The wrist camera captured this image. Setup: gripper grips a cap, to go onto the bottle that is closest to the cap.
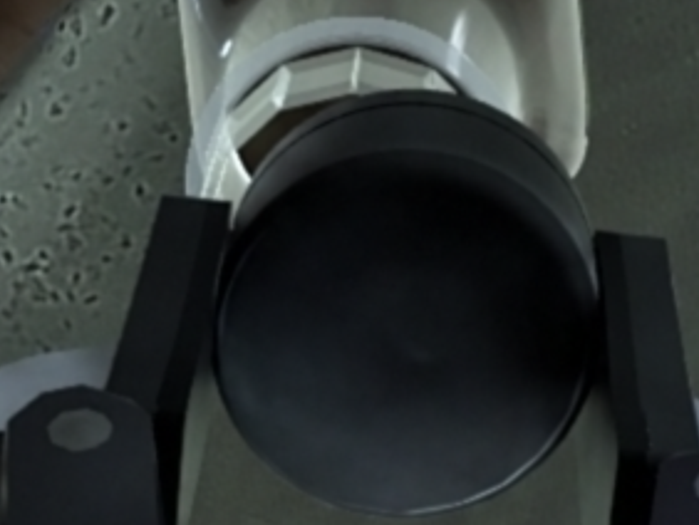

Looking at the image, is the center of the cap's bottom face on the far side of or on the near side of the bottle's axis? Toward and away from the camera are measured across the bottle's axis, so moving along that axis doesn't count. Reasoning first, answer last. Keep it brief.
Leading end at [410, 262], bottle at [349, 234]
Gap along the axis ≈ 3.3 mm
Pushed straight on, it lands at [411, 251]
Its miss has a component of 10.7 px to the far side
Scale that way ≈ 9.11 px/mm
Offset = 10.7 / 9.11 = 1.2 mm
Answer: far side
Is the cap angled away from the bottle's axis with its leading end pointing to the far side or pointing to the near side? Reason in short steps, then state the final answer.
If it were straight, the cap would be seen about 20° from end-on
It's seen about 25° from end-on
Its back end leans 25 - 20 = 5° to the far side, so its leading end points to the near side
Answer: near side
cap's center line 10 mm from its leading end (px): [408, 306]
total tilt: 5°
